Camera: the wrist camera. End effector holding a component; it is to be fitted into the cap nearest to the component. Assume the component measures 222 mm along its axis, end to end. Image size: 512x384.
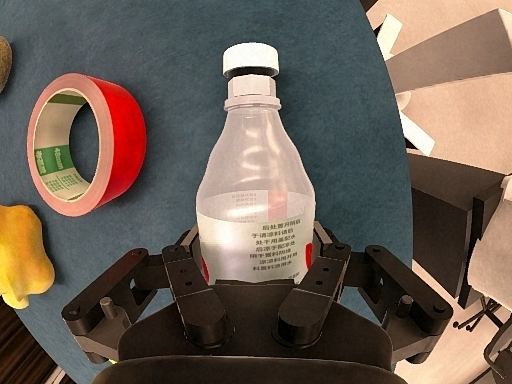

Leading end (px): (251, 81)
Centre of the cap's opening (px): (251, 73)
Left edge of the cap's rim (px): (227, 74)
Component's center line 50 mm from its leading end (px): (254, 168)
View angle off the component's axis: 74 degrees
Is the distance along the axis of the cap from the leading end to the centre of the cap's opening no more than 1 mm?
No
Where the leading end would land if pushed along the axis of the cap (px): (251, 72)
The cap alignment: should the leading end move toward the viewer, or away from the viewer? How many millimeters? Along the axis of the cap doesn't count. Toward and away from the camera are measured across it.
Unclear from this view: somewhere between 2.0 mm toward and 8.0 mm away. I'd look again from closer, or from another side.
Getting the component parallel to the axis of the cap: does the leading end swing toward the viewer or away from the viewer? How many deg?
Toward, 2 degrees
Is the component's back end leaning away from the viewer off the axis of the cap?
No
